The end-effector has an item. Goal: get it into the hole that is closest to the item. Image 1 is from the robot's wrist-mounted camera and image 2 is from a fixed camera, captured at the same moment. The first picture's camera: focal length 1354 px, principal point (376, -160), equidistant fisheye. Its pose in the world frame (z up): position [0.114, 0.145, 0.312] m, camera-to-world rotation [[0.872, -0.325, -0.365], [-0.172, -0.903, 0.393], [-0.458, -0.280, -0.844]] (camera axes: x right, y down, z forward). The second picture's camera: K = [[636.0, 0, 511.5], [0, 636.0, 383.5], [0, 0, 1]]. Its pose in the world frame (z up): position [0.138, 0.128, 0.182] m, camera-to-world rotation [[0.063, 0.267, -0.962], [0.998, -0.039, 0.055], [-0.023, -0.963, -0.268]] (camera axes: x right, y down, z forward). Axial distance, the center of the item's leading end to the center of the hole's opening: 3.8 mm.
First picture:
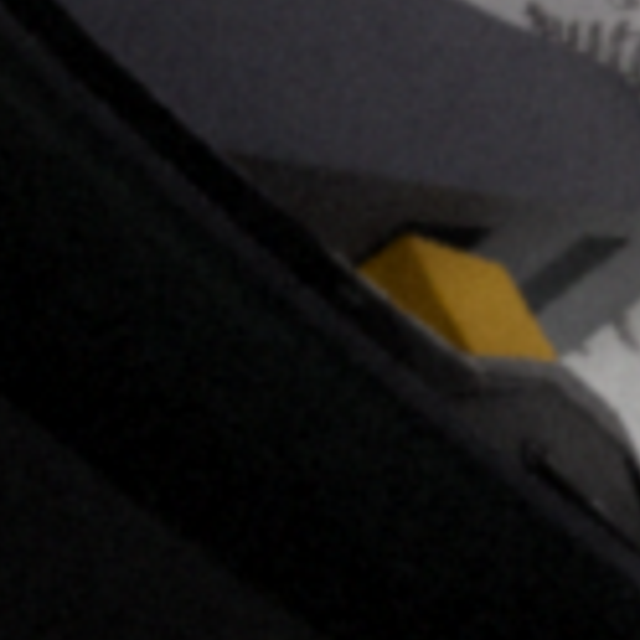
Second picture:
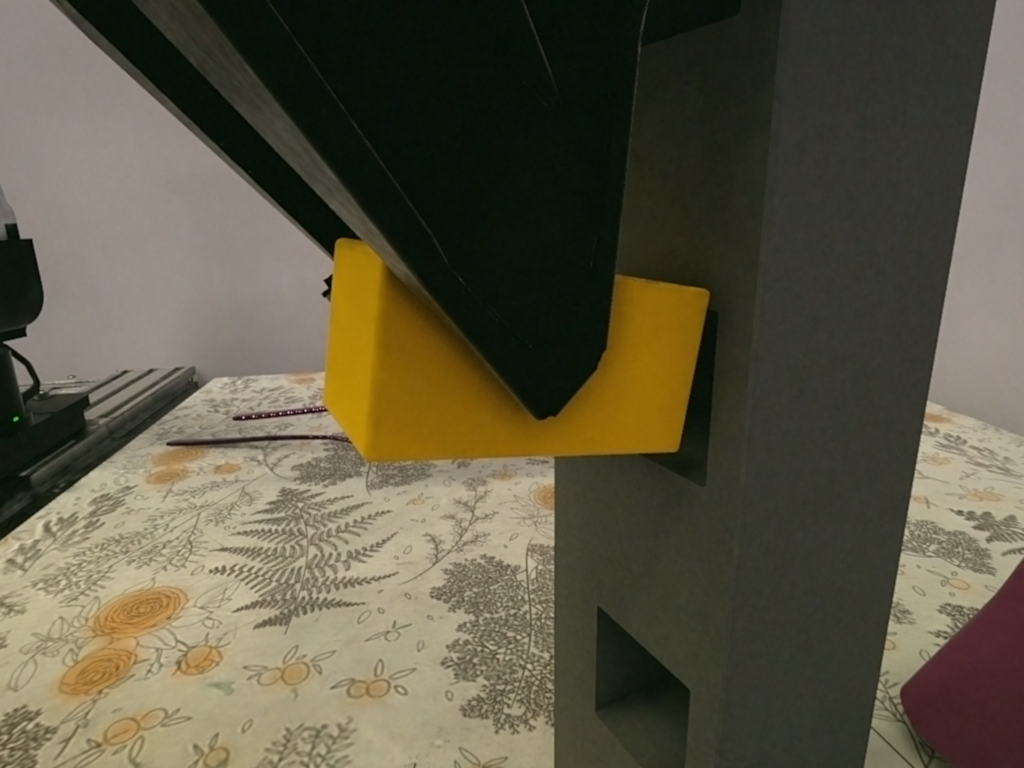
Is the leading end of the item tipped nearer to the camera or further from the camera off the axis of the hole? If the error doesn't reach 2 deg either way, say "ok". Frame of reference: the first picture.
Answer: further
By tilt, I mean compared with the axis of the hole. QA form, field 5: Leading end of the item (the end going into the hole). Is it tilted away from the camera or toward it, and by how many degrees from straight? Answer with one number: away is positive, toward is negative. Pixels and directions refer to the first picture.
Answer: 9°
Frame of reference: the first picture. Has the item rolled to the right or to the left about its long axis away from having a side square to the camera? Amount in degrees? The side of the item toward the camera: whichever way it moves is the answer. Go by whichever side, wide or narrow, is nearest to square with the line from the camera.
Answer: 24 deg left
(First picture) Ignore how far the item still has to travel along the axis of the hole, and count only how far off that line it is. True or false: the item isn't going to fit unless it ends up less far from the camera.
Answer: False
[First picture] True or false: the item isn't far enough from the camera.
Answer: True
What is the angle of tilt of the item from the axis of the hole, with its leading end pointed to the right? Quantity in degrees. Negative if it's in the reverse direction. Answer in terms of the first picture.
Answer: 4
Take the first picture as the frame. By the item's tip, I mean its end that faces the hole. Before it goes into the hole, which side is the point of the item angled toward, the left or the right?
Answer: It's angled toward the right.
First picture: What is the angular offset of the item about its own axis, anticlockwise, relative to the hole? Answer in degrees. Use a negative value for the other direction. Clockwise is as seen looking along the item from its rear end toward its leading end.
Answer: 0
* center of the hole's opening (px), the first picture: (371, 289)
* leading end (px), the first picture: (381, 302)
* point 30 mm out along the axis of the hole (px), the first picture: (495, 478)
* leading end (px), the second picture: (644, 356)
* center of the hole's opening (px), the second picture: (651, 381)
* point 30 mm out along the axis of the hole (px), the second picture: (499, 409)
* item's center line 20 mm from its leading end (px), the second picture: (542, 350)
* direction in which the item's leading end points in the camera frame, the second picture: [0.88, 0.02, 0.48]
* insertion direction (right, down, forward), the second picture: [0.88, -0.15, 0.44]
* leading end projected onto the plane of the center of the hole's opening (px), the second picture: (661, 353)
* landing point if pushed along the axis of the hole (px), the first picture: (366, 278)
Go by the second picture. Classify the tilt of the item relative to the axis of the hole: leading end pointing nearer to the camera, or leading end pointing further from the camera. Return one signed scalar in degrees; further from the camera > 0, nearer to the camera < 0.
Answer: 3
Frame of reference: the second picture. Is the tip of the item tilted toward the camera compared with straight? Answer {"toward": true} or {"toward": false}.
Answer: {"toward": false}
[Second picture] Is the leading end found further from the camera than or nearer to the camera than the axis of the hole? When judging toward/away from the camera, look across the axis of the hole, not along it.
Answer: nearer
